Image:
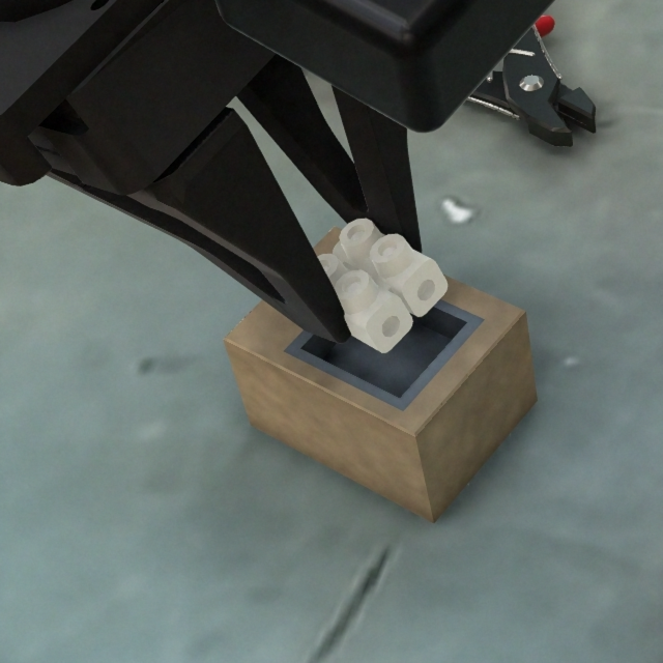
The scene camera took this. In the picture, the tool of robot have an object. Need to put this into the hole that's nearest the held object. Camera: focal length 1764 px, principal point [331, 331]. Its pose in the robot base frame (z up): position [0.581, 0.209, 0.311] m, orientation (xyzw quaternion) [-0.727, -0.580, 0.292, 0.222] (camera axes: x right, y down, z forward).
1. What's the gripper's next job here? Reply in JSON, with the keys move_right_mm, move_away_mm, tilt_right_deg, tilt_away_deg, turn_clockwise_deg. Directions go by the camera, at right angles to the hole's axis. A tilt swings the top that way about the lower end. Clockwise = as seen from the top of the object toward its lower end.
{"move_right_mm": -1.1, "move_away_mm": -1.2, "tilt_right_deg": 15, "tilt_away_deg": -4, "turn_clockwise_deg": -10}
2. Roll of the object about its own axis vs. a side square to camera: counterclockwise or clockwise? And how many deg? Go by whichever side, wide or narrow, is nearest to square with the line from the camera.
counterclockwise, 20.2°
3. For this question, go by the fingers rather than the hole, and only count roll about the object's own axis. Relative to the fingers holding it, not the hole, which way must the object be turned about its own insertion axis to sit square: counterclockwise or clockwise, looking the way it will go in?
Counterclockwise
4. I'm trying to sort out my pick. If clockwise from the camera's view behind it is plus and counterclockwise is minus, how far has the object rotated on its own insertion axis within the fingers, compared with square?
4.7°
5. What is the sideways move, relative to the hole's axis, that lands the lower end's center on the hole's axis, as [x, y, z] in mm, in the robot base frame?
[1.1, -1.2, 0.0]
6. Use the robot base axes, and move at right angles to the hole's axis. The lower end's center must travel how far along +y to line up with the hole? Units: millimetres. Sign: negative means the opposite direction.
-1
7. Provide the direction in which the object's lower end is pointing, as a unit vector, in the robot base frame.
[0.07, 0.25, -0.97]
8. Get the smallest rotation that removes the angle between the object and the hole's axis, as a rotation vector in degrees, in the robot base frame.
[-15, 4, 0]
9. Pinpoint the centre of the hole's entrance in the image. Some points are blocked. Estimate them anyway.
[383, 335]
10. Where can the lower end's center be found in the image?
[381, 302]
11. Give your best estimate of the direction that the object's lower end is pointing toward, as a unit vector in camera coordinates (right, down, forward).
[0.42, 0.63, 0.66]
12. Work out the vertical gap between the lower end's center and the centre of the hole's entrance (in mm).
9 mm
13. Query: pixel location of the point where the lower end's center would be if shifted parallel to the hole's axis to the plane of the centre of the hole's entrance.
[387, 330]
